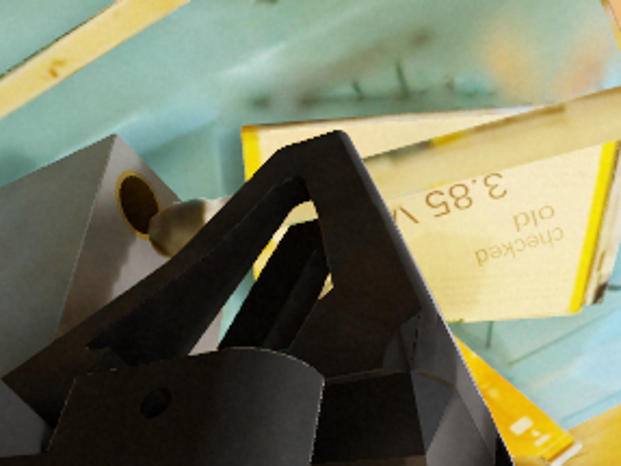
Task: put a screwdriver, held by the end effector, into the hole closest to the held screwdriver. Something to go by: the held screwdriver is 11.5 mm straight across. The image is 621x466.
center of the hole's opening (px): [139, 204]
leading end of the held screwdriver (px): [161, 236]
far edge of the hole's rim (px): [155, 199]
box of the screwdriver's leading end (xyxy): [147, 213, 175, 259]
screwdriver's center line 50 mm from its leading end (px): [390, 174]
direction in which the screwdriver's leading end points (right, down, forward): [-0.80, 0.22, 0.56]
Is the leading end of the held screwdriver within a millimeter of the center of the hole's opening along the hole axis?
yes
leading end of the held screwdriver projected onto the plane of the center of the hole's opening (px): [159, 237]
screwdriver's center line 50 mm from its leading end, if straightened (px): [385, 155]
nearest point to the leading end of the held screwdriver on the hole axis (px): [142, 203]
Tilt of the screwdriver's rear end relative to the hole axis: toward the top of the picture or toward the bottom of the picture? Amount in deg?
down, 4°
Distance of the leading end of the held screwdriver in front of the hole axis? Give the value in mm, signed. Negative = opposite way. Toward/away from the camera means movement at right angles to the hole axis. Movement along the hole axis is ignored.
-2.4
